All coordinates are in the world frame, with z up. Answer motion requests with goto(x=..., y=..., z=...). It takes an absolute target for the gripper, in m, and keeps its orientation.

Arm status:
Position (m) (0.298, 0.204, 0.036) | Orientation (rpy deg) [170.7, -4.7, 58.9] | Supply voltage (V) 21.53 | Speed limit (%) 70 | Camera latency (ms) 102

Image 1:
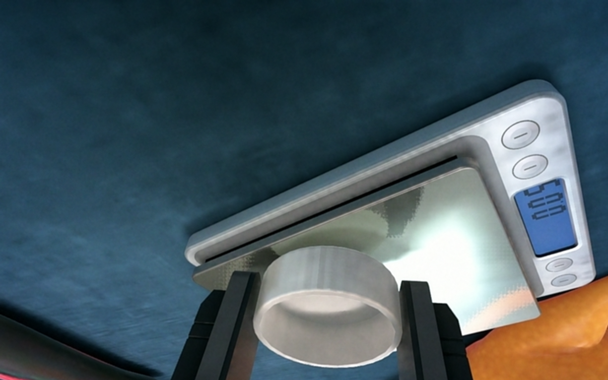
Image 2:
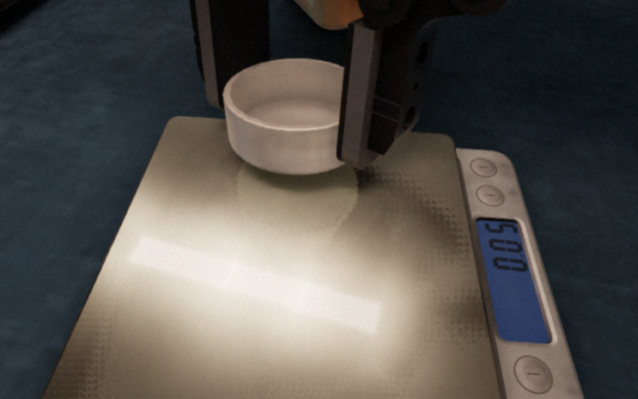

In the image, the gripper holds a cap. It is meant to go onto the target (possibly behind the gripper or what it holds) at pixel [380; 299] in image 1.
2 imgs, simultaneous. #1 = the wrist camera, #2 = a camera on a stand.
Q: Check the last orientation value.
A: [170.7, -4.7, 58.9]
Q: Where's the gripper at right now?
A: (0.298, 0.204, 0.036)
